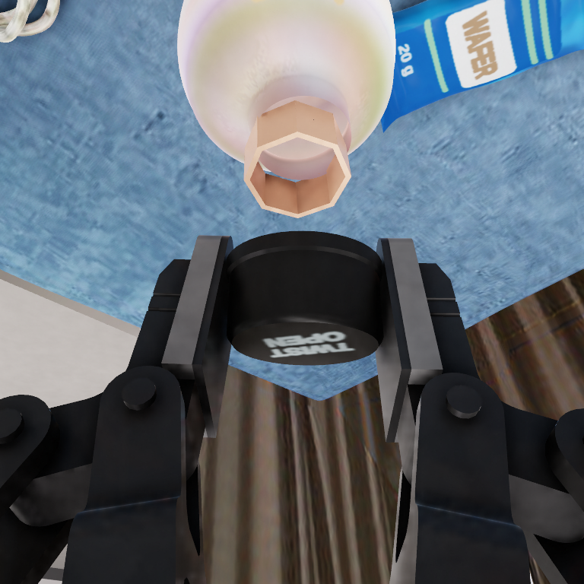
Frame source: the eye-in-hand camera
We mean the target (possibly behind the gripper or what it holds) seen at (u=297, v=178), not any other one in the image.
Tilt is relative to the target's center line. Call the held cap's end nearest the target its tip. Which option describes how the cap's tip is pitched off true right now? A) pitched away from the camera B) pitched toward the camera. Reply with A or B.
B
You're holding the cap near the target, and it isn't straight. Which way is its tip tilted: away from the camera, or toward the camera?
toward
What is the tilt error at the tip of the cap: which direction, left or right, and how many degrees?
Right, 4°
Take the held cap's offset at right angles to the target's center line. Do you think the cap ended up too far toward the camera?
Yes
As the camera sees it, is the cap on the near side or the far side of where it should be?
the near side
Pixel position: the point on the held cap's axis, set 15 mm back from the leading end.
(302, 336)
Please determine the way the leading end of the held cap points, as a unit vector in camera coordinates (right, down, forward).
[0.02, -0.92, 0.39]
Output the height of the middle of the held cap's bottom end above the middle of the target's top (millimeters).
33.7 mm
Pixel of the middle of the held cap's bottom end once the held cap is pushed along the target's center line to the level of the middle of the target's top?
(296, 169)
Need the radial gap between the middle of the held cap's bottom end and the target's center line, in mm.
2.9 mm
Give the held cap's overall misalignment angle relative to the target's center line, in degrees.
17°
